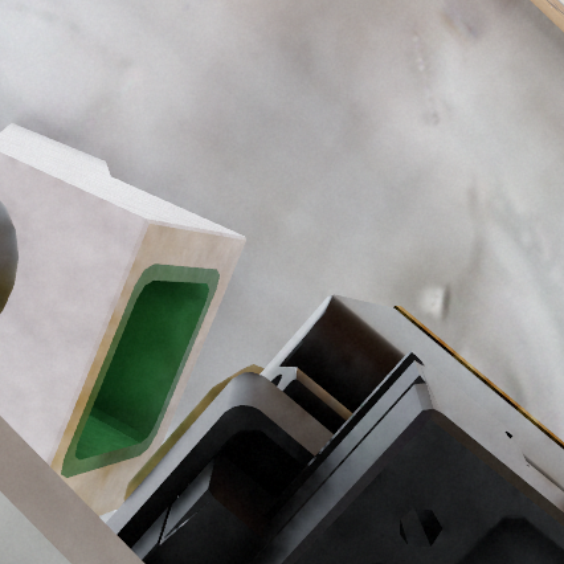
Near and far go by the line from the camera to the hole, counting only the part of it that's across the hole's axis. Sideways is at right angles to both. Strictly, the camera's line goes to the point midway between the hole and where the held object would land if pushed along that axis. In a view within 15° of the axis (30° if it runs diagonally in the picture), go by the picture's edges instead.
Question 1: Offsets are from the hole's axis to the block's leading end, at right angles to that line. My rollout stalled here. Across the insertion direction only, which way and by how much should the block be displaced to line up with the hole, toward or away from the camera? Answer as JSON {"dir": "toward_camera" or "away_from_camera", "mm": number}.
{"dir": "toward_camera", "mm": 9.2}

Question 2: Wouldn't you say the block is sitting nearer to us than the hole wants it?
No

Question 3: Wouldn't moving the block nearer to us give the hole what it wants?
Yes

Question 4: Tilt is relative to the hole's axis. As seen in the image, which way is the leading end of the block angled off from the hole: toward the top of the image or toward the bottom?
top

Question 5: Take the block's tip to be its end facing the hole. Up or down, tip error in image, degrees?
Up 16°

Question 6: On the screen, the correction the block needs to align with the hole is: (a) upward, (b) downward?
(a) upward

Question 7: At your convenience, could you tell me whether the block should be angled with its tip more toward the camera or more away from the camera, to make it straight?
Away
